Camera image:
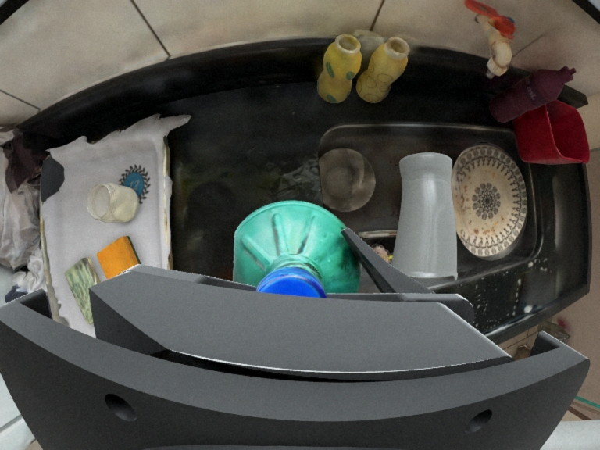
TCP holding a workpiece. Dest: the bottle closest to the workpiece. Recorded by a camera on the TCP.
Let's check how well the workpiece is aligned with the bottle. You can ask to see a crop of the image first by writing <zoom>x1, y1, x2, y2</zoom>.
<zoom>220, 230, 350, 360</zoom>
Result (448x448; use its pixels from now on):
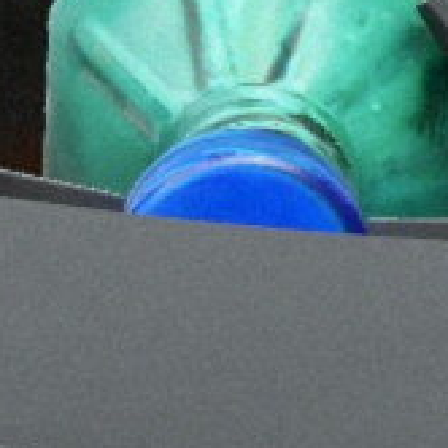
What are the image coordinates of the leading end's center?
(241,248)
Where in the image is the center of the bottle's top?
(258,216)
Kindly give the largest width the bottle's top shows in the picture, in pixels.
190
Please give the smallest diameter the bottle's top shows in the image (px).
178
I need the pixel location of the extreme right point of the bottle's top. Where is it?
(353,208)
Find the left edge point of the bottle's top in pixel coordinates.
(164,223)
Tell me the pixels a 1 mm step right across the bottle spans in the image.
6.9
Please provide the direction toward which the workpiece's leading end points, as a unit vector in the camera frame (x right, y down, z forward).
[-0.05, 0.09, 0.99]
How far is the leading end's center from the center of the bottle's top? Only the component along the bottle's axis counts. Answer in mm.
Hard to tell when looking along the axis: about 0 to 8 mm. A look from the side would settle it.
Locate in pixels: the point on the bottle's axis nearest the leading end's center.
(259,222)
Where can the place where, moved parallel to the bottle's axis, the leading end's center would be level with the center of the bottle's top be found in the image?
(240,242)
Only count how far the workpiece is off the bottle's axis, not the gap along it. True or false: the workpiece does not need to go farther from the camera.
True
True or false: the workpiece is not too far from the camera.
False
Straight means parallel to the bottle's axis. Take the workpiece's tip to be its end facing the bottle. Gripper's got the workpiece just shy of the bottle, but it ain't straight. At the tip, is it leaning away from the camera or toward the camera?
Away
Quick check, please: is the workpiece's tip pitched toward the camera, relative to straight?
No
